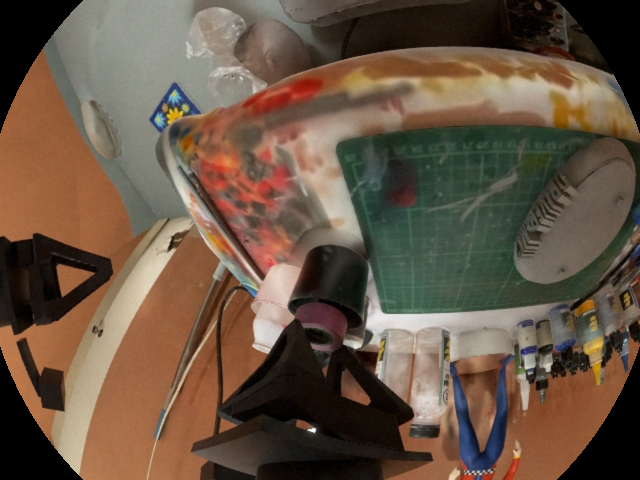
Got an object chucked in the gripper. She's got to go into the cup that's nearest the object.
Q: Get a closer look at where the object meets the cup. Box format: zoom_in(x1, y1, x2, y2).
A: zoom_in(280, 240, 450, 410)
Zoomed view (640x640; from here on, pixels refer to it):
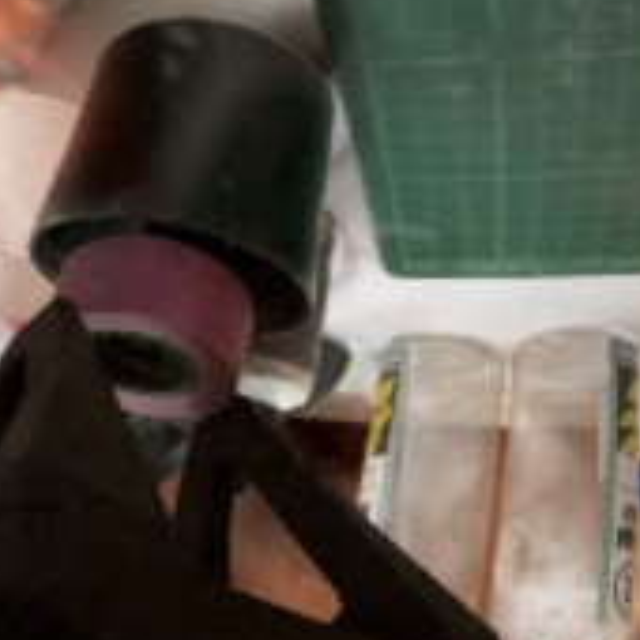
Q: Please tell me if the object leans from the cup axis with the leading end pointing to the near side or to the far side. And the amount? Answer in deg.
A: Far side, 12 deg
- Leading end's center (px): [157, 296]
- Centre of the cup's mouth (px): [167, 285]
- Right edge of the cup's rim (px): [304, 317]
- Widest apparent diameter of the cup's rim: 282 px
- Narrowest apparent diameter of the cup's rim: 104 px
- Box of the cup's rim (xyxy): [32, 217, 308, 338]
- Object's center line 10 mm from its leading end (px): [145, 335]
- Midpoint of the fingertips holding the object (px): [136, 367]
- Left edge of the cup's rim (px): [31, 250]
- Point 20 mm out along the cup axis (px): [146, 368]
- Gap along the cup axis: 6.1 mm
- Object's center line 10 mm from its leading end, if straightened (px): [145, 339]
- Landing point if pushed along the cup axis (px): [163, 271]
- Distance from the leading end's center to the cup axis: 8.1 mm
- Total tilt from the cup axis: 13 deg
